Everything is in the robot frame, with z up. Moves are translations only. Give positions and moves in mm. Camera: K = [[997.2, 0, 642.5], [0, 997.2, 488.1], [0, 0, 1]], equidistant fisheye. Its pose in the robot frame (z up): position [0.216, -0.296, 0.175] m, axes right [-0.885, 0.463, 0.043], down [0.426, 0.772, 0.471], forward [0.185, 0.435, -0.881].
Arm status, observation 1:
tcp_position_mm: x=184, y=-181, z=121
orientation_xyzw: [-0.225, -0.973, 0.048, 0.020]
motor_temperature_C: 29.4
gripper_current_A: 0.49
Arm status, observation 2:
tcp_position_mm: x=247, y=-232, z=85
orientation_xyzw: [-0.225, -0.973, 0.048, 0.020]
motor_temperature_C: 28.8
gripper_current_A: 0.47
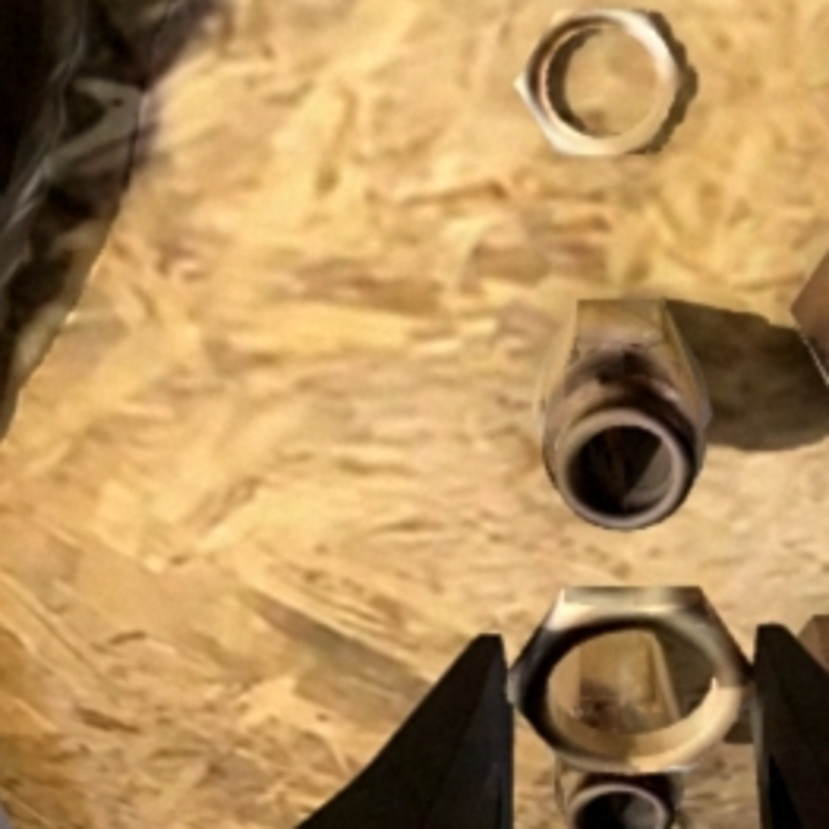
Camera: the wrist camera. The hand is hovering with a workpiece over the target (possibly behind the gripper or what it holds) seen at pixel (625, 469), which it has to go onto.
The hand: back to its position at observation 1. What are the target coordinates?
x=184, y=-181, z=121
